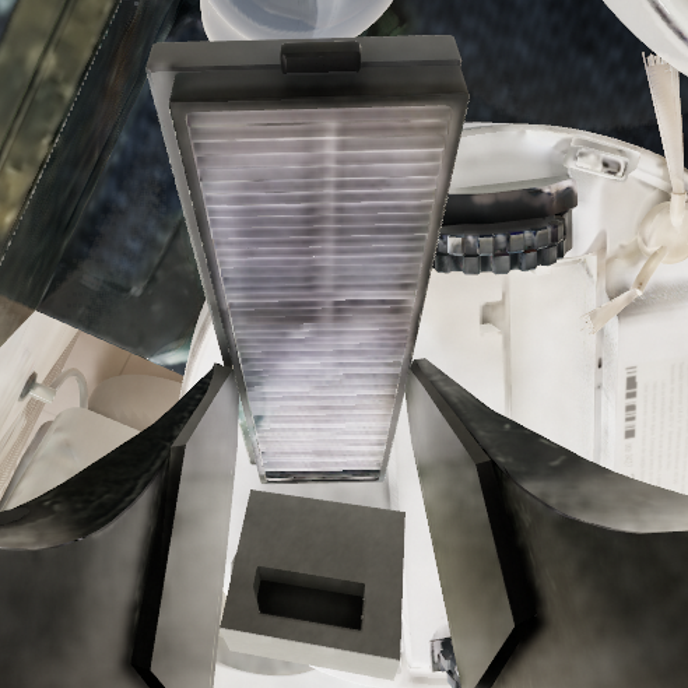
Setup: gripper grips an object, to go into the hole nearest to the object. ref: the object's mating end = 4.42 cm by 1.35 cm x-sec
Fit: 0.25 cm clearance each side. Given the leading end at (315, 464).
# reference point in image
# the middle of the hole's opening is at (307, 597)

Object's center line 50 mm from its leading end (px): (313, 394)
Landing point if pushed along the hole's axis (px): (319, 569)
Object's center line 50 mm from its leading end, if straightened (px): (312, 379)
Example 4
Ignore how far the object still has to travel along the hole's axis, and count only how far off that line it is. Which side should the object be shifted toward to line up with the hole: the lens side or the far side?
the lens side
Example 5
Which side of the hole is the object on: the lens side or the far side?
the far side
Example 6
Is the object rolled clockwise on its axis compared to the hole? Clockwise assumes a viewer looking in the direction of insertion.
No
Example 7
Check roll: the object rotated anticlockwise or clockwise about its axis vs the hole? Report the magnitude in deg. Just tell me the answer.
Anticlockwise, 9 degrees
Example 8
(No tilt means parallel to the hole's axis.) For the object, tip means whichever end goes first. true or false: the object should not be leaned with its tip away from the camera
true
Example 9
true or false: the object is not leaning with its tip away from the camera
false
